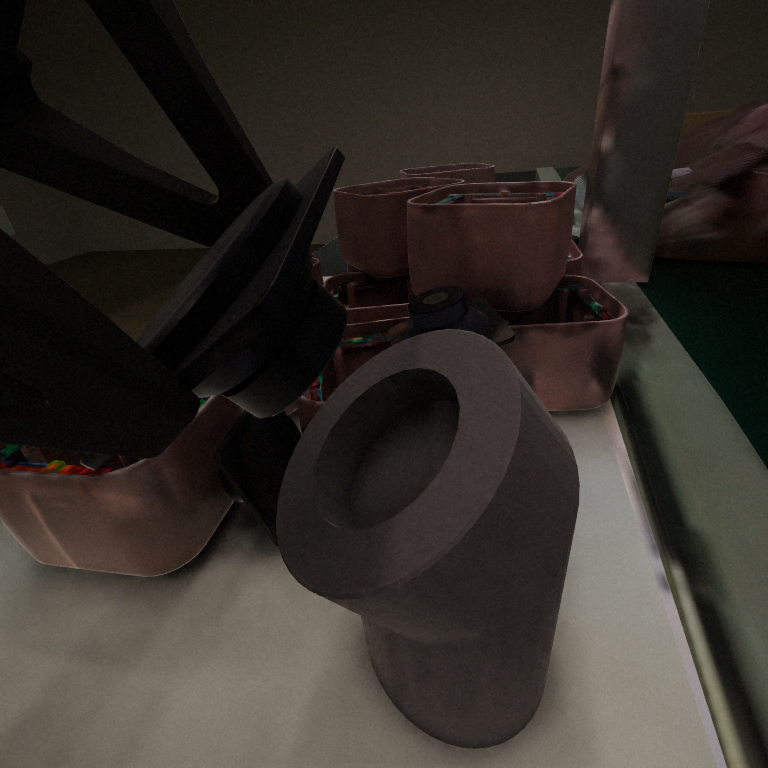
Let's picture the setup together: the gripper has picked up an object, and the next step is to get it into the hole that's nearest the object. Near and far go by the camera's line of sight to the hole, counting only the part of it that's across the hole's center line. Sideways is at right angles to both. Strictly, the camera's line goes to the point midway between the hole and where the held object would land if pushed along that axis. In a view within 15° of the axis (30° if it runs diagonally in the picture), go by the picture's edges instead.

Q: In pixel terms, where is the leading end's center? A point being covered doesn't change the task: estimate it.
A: (300, 360)

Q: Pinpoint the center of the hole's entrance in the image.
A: (379, 440)

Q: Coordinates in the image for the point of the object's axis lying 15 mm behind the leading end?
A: (238, 312)

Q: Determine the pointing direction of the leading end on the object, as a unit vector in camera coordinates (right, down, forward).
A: [0.67, 0.56, 0.49]

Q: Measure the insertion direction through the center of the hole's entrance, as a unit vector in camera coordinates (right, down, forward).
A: [0.61, 0.59, 0.53]

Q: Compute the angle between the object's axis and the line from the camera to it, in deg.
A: 71

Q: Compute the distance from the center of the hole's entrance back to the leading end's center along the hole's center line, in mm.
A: 29.3

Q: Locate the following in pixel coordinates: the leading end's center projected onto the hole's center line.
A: (290, 365)

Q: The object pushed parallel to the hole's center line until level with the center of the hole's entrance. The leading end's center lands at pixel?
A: (389, 437)

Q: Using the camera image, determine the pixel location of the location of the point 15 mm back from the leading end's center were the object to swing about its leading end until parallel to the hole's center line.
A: (241, 309)

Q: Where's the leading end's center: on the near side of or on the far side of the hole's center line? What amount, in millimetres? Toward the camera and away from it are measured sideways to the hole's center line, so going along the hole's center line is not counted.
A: 1.9 mm to the near side

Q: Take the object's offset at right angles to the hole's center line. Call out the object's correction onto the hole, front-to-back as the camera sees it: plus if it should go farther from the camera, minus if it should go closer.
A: +1.9 mm

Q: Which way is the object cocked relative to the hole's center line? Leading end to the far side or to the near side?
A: near side

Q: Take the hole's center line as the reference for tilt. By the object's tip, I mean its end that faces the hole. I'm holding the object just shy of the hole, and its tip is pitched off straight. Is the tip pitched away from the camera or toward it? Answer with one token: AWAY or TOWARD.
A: TOWARD

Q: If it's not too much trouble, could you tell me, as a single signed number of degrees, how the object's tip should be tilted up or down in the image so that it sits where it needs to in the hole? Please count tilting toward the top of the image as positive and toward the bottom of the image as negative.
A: -3°

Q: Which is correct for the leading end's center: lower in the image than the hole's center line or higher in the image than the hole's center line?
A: higher

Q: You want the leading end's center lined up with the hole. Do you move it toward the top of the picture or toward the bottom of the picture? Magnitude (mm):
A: 2.1 mm down
